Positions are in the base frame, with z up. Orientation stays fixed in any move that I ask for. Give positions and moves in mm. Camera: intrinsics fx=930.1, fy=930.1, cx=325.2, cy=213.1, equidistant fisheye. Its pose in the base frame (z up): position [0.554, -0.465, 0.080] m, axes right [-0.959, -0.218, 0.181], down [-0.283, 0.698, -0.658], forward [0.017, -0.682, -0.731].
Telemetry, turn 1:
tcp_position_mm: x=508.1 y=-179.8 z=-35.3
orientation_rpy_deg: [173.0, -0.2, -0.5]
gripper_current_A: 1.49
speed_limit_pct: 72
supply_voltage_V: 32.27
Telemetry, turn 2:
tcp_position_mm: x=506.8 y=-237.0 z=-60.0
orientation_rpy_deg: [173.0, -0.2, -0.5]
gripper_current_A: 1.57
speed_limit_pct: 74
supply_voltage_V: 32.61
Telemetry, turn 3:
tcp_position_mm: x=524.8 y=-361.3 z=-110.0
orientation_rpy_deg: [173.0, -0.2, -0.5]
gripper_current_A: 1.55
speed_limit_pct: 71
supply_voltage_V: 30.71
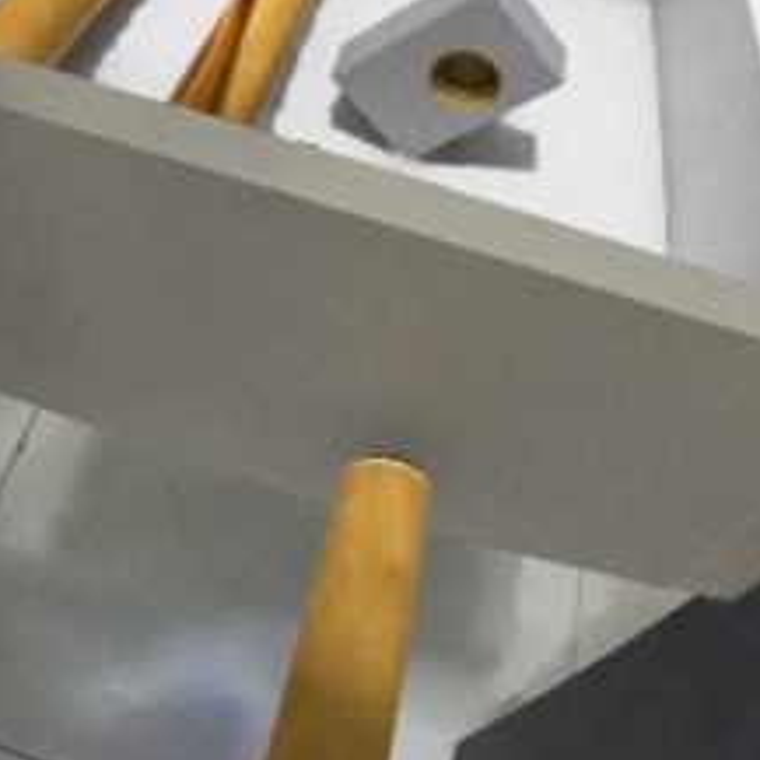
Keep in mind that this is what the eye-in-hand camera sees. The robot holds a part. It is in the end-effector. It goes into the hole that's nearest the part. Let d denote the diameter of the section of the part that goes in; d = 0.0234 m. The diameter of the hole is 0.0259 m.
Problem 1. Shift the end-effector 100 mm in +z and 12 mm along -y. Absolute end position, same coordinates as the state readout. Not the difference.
x=524.8 y=-373.3 z=-10.0

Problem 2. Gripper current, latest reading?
1.55 A

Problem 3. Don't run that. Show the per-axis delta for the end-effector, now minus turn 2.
x=18.0 y=-124.3 z=-50.0
